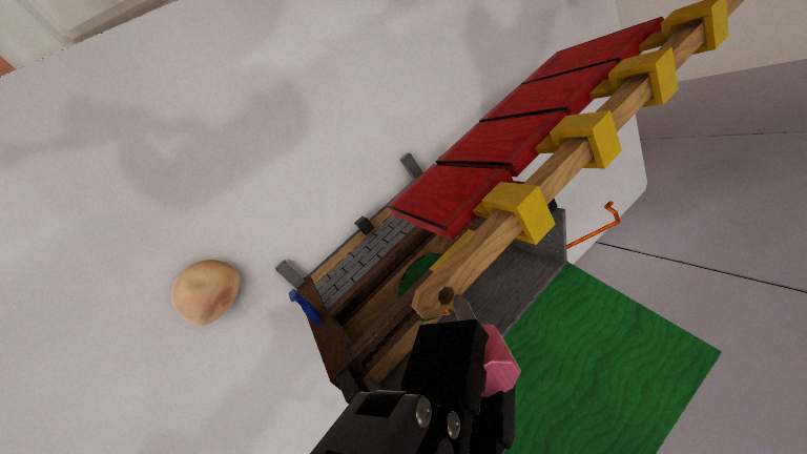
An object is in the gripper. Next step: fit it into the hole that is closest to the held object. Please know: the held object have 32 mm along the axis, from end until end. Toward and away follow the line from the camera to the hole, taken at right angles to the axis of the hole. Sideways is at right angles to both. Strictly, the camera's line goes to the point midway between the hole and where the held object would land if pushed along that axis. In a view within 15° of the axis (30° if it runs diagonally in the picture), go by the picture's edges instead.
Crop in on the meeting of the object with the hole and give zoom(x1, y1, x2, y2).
zoom(420, 250, 530, 360)
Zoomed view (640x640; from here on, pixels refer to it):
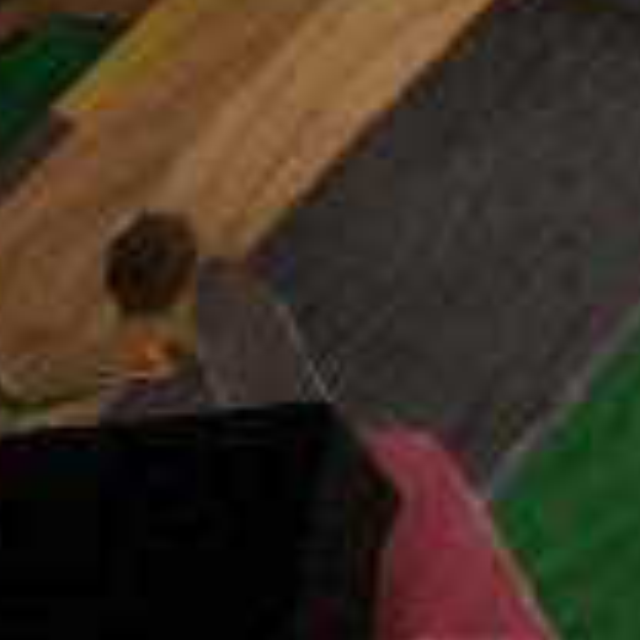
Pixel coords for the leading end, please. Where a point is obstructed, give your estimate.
(214, 270)
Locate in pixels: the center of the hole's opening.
(152, 263)
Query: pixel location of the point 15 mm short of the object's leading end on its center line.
(301, 460)
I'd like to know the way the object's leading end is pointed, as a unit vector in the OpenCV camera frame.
[-0.13, -0.43, 0.89]
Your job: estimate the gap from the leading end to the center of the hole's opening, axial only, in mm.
4
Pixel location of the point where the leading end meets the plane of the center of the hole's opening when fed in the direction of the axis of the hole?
(172, 242)
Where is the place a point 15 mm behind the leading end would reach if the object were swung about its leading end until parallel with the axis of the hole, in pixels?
(394, 387)
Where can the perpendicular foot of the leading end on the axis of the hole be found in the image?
(194, 291)
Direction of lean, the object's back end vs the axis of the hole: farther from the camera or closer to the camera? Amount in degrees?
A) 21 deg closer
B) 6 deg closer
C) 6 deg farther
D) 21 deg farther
B
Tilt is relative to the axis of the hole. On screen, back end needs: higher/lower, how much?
Higher, 22°
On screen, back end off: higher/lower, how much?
Lower, 22°
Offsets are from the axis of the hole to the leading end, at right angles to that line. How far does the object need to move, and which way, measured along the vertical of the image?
2 mm toward the bottom
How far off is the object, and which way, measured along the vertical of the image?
2 mm toward the top
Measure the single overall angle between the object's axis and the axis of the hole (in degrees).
23
